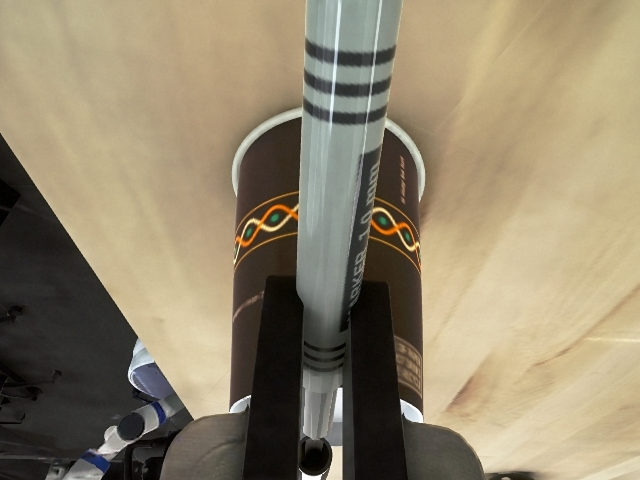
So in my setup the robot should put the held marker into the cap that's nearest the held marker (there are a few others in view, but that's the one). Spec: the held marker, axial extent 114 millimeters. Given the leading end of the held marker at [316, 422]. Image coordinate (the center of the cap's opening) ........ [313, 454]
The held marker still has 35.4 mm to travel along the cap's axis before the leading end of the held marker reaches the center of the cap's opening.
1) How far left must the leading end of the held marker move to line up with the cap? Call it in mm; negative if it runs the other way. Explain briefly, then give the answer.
Leading end at [316, 422], cap at [313, 454]
Gap along the axis ≈ 35.4 mm
Pushed straight in, it lands at [311, 455]
Its miss has a component of 2.0 px left
Scale that way ≈ 2.98 px/mm
Offset = 2.0 / 2.98 = 0.7 mm
So: -0.7
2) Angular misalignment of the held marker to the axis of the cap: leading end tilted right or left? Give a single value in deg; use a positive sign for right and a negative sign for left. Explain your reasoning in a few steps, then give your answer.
Leading end at [316, 422]
50 mm back along its center line: [326, 302]
If it were straight, that would be at [327, 336]
The difference has a component of 0.4 px left
At about 5.3 px/mm, that's 0.4 / 5.3 = 0.1 mm
Its rear end leans asin(0.1 / 50) = 0° that way
So: 0
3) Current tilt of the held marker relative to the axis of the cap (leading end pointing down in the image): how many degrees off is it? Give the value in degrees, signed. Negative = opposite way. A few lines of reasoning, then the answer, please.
Leading end at [316, 422]
50 mm back along its center line: [326, 302]
If it were straight, that would be at [327, 336]
The difference has a component of 36.0 px up in the image
At about 4.71 px/mm, that's 36.0 / 4.71 = 7.6 mm
Its rear end leans asin(7.6 / 50) = 9° that way, so its leading end points down in the image
So: 9
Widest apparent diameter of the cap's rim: 34 px
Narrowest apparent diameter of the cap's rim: 30 px
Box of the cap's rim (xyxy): [298, 438, 328, 471]
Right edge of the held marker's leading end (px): [332, 422]
